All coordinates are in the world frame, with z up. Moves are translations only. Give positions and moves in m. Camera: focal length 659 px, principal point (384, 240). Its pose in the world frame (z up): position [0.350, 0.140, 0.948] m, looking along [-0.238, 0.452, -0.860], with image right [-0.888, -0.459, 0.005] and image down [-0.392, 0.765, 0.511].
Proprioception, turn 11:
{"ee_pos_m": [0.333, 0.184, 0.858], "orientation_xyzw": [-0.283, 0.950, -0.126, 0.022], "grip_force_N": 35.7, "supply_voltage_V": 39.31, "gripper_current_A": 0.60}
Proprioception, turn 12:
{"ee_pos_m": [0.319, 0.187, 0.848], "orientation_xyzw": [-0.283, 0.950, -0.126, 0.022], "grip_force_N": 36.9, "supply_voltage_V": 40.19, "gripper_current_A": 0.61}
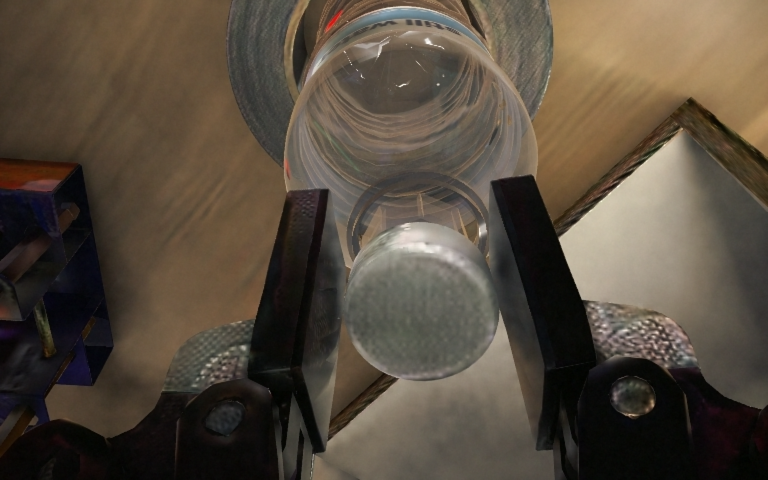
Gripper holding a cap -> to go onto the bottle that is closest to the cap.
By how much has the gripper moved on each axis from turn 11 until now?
[-0.014, 0.003, -0.010]

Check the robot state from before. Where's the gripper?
[0.319, 0.187, 0.848]

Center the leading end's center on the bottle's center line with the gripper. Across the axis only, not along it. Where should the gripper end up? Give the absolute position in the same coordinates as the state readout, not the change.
[0.319, 0.187, 0.848]

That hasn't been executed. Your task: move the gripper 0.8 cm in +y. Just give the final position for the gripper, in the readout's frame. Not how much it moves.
[0.319, 0.195, 0.848]
